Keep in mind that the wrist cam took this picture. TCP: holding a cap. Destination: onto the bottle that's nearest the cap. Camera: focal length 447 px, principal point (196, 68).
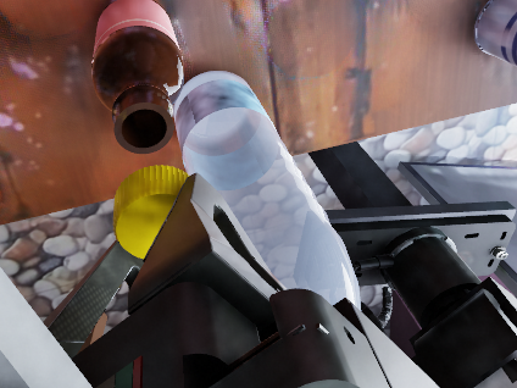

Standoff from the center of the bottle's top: 34 mm
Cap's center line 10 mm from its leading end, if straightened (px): (159, 219)
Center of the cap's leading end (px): (157, 200)
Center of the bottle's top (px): (144, 128)
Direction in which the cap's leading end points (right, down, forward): [-0.13, -0.40, 0.91]
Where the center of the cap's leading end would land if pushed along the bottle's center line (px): (151, 148)

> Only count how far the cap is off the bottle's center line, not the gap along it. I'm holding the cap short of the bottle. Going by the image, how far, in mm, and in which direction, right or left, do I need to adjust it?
2 mm, left

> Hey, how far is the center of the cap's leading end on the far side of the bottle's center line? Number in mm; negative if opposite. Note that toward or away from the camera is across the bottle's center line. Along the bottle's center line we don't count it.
10

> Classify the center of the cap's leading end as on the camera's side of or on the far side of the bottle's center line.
Far side
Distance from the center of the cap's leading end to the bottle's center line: 10 mm
